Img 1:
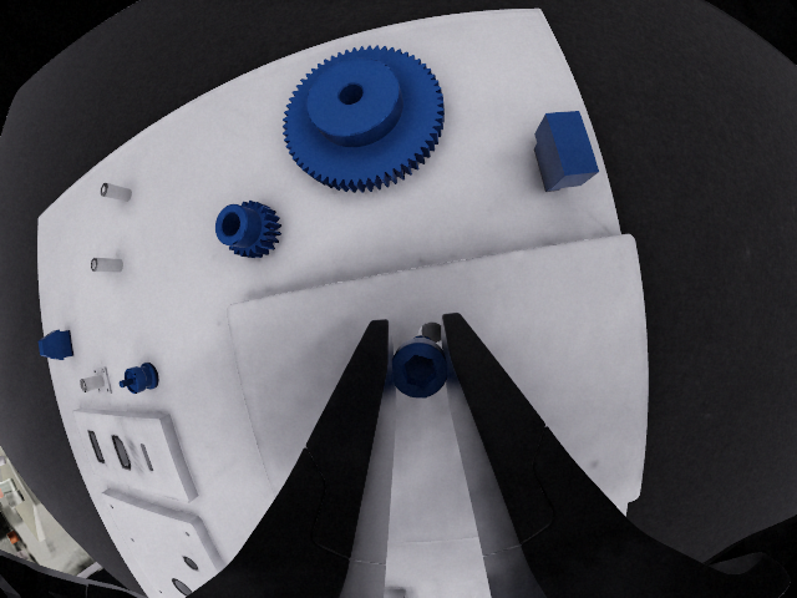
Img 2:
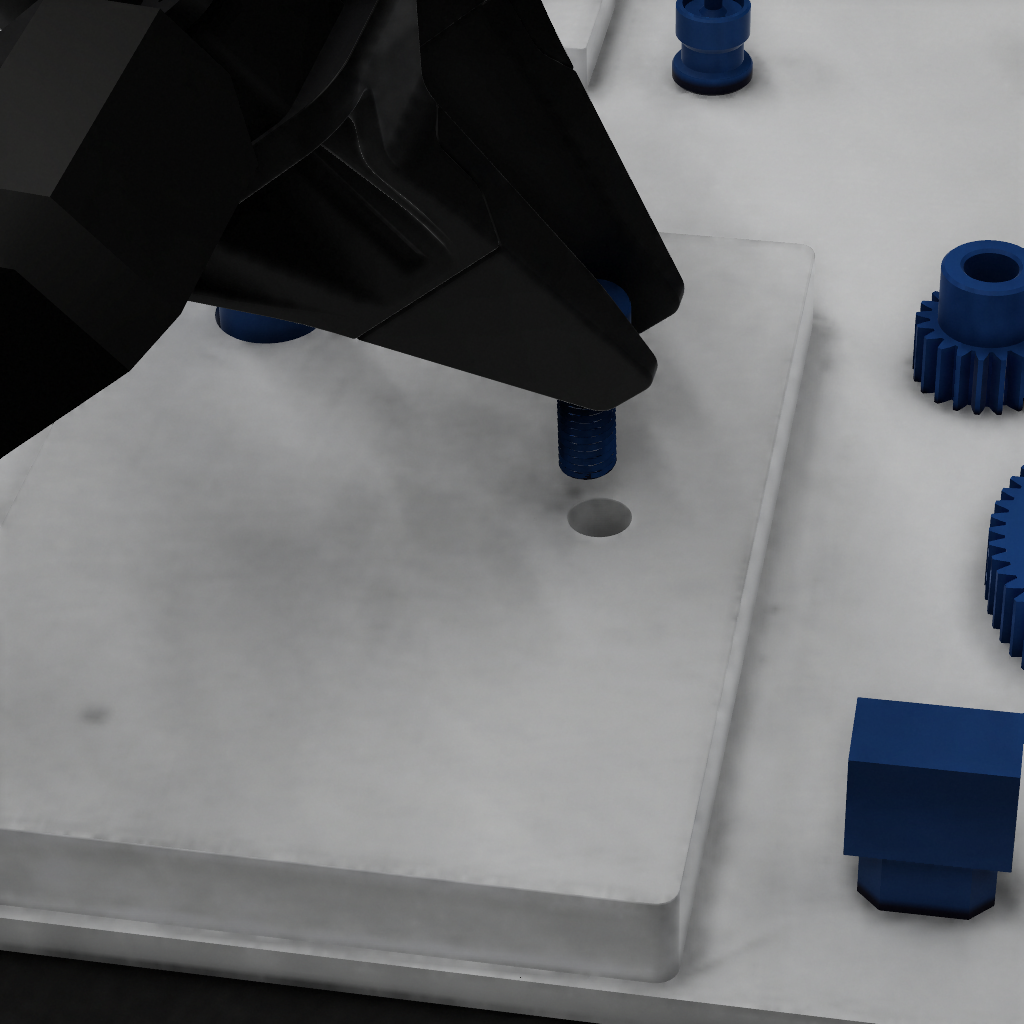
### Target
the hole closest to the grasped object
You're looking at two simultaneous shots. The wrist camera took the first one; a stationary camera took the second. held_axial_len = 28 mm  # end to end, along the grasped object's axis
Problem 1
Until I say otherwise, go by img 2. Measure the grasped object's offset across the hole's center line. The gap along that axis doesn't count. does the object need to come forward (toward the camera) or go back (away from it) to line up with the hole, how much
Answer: forward, 3.4 mm
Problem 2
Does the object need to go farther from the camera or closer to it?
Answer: Closer to the camera, by 3.4 mm.
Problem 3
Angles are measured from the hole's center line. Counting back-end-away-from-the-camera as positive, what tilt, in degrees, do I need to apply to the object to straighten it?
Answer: 4 degrees
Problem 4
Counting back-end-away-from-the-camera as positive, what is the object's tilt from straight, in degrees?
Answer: -4 degrees
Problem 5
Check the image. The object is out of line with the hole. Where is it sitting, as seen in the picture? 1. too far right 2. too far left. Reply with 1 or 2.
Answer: 2
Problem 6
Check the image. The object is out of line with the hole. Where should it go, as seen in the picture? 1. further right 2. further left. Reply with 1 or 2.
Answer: 1
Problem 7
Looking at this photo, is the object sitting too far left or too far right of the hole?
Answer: It's sitting too far left.
